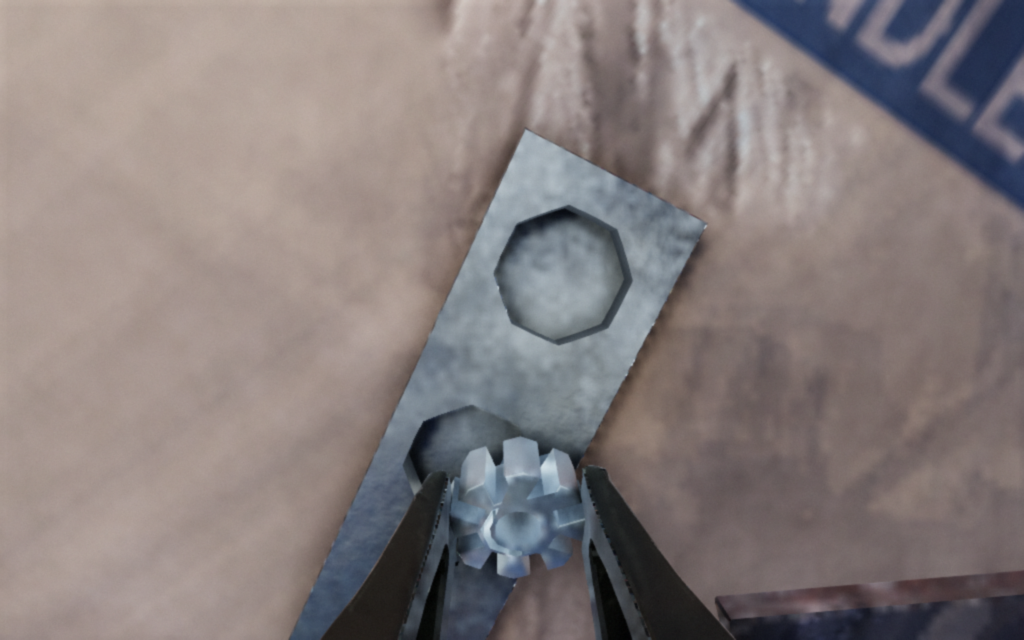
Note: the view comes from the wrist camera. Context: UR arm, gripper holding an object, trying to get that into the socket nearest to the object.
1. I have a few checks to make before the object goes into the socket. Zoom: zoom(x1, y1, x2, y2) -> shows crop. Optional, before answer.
zoom(320, 230, 730, 640)
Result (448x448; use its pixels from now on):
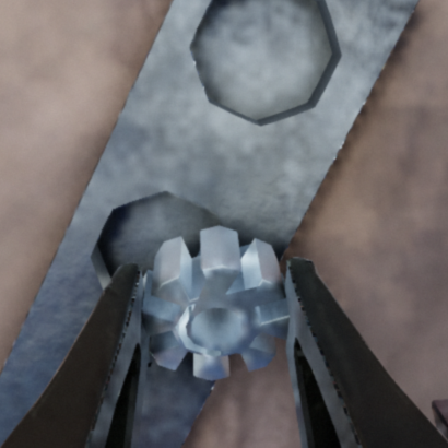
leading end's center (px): [214, 282]
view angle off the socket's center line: 28°
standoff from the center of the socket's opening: 5.0 mm
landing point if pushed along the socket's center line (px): [213, 271]
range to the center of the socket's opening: 11.4 cm
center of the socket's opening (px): [162, 259]
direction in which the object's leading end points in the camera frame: [-0.03, -0.39, 0.92]
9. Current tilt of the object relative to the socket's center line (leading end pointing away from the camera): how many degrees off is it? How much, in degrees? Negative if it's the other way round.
-14
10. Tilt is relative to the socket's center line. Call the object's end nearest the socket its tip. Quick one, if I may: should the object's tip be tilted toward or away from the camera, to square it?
Away
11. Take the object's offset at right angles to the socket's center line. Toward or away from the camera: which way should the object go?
Toward the camera
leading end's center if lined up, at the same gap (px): [161, 270]
